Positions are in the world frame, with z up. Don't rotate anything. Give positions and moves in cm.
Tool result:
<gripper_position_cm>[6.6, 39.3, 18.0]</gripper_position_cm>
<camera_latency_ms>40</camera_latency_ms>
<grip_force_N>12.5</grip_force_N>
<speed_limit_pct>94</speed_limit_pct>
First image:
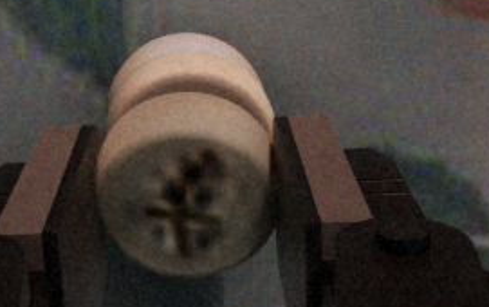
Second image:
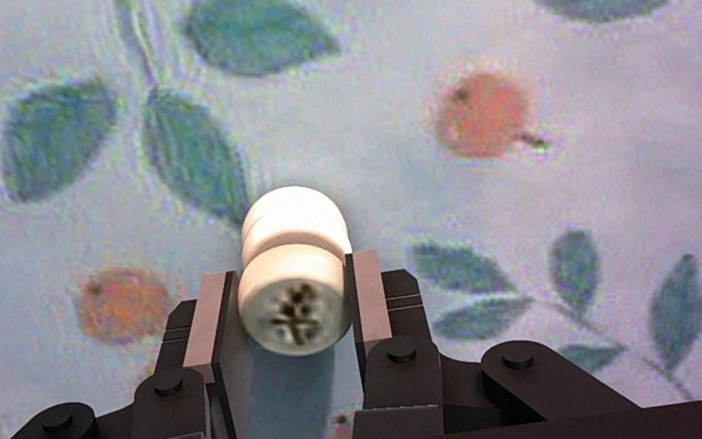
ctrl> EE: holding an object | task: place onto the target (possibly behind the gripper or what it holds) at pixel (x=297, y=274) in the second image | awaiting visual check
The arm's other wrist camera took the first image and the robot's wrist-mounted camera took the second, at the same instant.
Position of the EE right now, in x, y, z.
[6.6, 39.3, 18.0]

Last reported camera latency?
40 ms
